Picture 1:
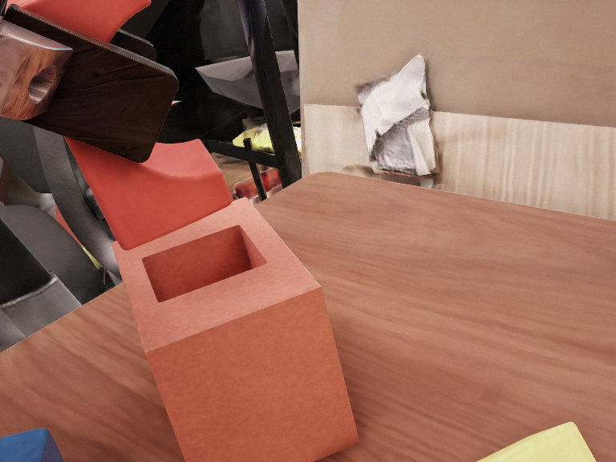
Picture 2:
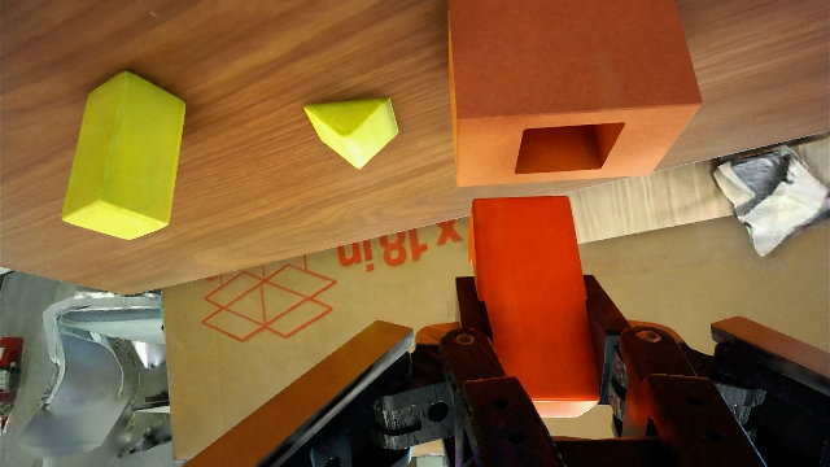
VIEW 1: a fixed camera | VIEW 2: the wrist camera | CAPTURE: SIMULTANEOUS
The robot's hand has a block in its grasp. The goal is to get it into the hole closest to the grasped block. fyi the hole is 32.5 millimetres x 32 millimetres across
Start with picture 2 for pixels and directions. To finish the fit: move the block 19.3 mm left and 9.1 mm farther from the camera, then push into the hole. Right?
No. That move goes the wrong way. Tilt the block's tail end 6° farther from the camera, pivoting on its leading end. Twist it 2° counterclockwise, as seen from its tail end. Move the block 19.3 mm right and 9.1 mm farther from the camera. Then guide it straight in.
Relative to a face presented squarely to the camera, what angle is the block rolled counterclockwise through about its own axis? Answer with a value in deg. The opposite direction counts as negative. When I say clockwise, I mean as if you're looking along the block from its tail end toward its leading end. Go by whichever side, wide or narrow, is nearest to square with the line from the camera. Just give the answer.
-10
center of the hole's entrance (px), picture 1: (201, 260)
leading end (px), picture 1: (171, 209)
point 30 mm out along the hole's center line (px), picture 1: (172, 167)
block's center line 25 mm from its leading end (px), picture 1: (131, 120)
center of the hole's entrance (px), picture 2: (565, 150)
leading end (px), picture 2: (514, 217)
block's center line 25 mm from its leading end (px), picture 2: (522, 290)
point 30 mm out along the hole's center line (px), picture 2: (577, 230)
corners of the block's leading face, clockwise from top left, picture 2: (471, 196), (569, 193), (551, 236), (466, 238)
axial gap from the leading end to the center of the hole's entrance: 26.2 mm
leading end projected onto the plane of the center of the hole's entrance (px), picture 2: (506, 146)
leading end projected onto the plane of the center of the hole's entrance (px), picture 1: (199, 296)
